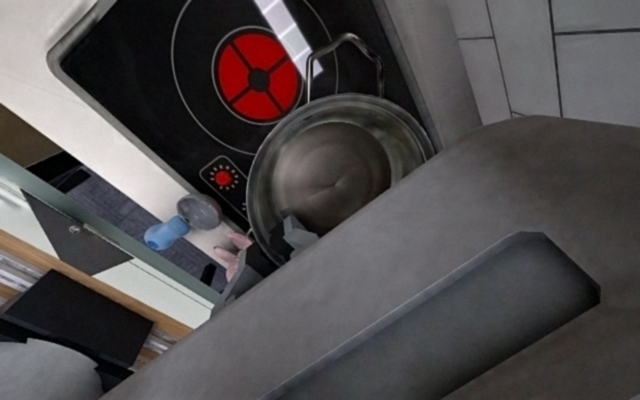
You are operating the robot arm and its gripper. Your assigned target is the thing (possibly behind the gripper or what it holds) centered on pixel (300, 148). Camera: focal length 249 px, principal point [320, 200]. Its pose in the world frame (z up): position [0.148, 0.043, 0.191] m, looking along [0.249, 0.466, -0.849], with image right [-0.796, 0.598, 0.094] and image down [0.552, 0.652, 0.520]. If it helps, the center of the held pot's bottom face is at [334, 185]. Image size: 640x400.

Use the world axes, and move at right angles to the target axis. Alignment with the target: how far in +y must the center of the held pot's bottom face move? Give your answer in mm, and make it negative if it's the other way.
-15

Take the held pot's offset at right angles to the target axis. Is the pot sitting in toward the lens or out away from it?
out

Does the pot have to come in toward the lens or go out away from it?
in

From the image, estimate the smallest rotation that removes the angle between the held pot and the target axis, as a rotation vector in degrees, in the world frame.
[-6, 12, 0]

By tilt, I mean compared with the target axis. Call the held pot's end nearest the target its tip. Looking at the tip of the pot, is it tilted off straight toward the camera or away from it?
Away

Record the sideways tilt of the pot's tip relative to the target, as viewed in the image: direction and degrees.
Left, 8.2°

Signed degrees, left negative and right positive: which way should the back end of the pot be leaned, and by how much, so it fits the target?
-8.2°

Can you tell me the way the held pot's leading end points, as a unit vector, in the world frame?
[0.21, 0.10, -0.97]
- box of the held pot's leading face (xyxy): [267, 116, 394, 243]
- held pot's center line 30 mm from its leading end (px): [349, 201]
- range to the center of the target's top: 19.8 cm
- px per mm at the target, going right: 1.3
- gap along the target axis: 54 mm
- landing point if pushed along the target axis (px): [324, 153]
